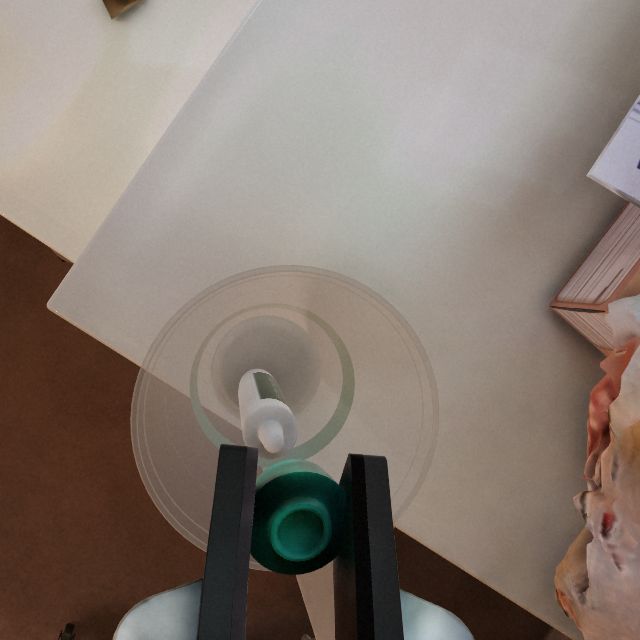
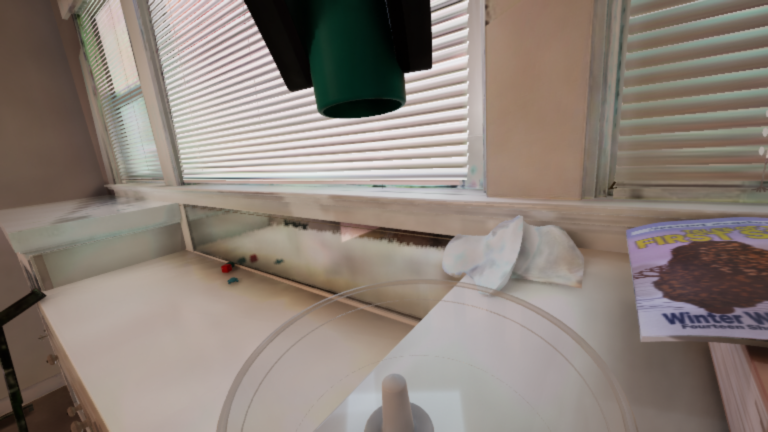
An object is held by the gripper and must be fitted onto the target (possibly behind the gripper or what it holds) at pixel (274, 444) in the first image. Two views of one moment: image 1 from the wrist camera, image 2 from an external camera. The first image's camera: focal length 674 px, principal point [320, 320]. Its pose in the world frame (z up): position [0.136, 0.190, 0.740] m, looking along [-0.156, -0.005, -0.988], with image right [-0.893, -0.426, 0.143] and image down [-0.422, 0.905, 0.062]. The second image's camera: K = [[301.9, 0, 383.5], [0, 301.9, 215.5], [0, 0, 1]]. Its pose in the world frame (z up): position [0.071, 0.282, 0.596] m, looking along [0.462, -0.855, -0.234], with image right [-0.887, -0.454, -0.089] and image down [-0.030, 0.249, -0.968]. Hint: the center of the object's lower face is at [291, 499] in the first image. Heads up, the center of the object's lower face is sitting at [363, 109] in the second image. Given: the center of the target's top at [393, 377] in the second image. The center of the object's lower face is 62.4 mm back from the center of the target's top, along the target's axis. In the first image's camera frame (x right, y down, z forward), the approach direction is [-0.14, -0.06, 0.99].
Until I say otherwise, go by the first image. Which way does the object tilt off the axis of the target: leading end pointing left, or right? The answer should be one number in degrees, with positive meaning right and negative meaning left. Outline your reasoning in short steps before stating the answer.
Leading end at [291, 499]
20 mm back along its center line: [298, 523]
If it were straight, that would be at [302, 536]
The difference has a component of 4.1 px left
At about 5.59 px/mm, that's 4.1 / 5.59 = 0.7 mm
Its back end leans asin(0.7 / 20) = 2° that way, so its leading end points right
=> 2
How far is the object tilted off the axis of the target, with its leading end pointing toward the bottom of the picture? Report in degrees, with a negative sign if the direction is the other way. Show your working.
Leading end at [291, 499]
20 mm back along its center line: [298, 523]
If it were straight, that would be at [302, 536]
The difference has a component of 13.3 px toward the top of the picture
At about 5.5 px/mm, that's 13.3 / 5.5 = 2.4 mm
Its back end leans asin(2.4 / 20) = 7° that way, so its leading end points toward the bottom of the picture
=> 7
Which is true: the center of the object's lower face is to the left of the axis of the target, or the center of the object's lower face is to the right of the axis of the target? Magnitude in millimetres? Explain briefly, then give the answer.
Leading end at [291, 499], target at [274, 444]
Gap along the axis ≈ 62.4 mm
Pushed straight on, it lands at [270, 431]
Its miss has a component of 3.9 px left
Scale that way ≈ 3.35 px/mm
Offset = 3.9 / 3.35 = 1.2 mm
=> 1.2 mm left
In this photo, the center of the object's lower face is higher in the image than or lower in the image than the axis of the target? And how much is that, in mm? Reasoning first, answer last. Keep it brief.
Leading end at [291, 499], target at [274, 444]
Gap along the axis ≈ 62.4 mm
Pushed straight on, it lands at [270, 431]
Its miss has a component of 12.5 px toward the top of the picture
Scale that way ≈ 3.3 px/mm
Offset = 12.5 / 3.3 = 3.8 mm
=> 3.8 mm higher
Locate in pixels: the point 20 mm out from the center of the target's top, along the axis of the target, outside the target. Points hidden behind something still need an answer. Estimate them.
[279, 462]
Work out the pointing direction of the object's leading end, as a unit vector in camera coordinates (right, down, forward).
[-0.11, 0.06, 0.99]
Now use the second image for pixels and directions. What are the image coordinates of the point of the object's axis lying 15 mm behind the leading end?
[353, 33]
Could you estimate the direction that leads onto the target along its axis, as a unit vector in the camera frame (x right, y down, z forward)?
[0.09, 0.97, 0.23]
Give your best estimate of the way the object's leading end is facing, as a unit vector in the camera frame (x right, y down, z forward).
[0.12, 0.99, 0.11]
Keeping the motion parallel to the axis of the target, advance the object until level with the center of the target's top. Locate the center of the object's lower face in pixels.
[388, 366]
